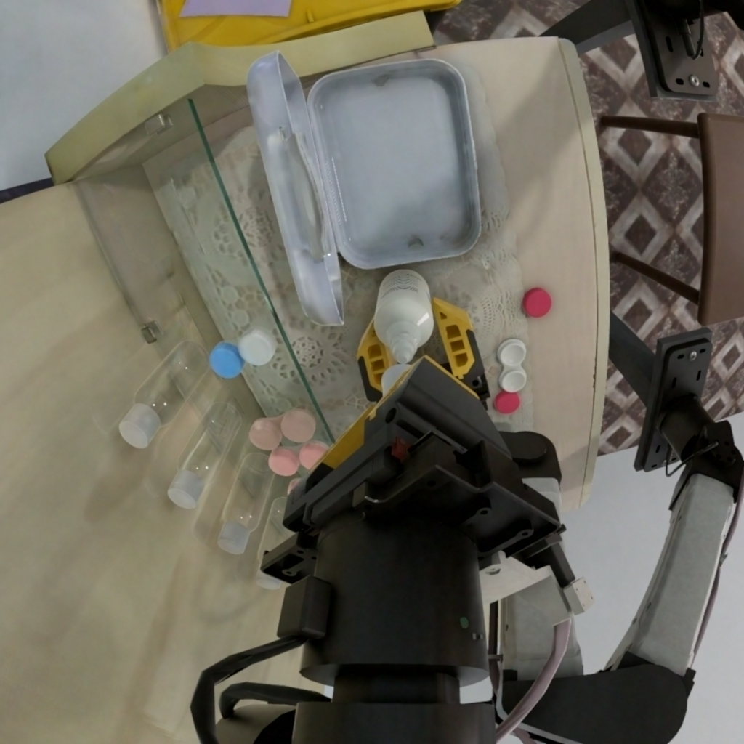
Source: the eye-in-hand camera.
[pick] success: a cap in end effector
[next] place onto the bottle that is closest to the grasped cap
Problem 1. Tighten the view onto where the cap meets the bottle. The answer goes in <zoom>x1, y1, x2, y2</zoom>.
<zoom>340, 340, 440, 440</zoom>
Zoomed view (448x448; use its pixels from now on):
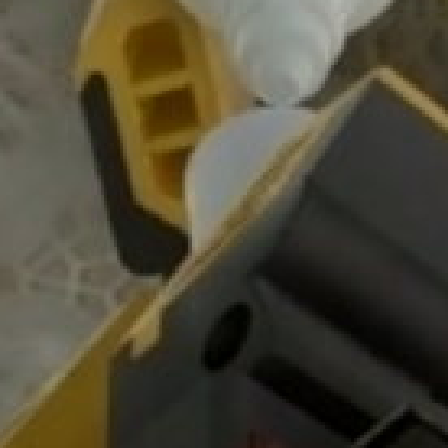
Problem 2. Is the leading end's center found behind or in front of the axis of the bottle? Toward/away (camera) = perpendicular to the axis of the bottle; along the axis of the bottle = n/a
Behind
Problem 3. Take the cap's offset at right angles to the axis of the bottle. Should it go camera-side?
Yes.
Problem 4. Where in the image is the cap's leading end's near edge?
(279, 103)
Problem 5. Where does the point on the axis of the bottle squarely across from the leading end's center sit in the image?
(282, 167)
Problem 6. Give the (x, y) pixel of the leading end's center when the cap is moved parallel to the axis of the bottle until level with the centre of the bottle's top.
(279, 105)
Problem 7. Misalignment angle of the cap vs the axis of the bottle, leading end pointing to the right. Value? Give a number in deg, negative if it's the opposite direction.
-1
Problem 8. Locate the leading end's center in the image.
(279, 183)
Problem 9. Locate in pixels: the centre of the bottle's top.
(282, 89)
